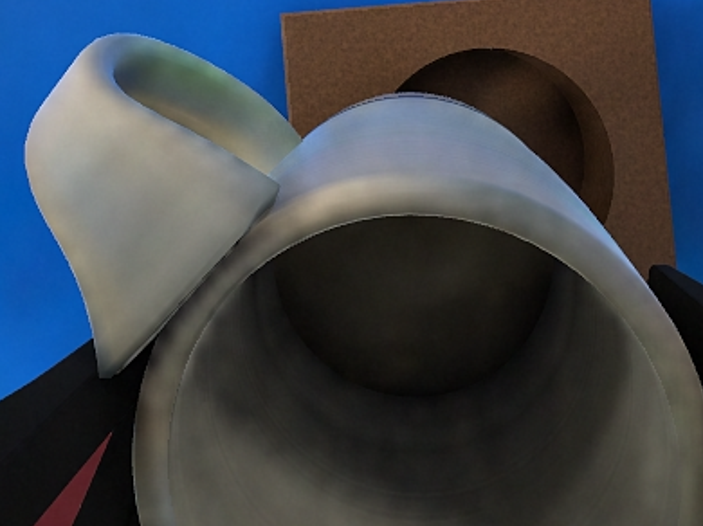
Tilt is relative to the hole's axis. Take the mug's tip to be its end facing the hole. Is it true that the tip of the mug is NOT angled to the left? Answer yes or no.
yes
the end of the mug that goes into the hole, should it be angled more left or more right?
left
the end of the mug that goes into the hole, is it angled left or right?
right
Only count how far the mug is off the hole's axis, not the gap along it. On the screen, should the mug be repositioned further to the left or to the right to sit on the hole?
It should be repositioned further to the right.
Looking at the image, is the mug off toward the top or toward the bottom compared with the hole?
It's off toward the bottom of the image.
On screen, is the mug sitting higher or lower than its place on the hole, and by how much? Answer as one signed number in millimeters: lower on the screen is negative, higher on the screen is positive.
-11.7 mm
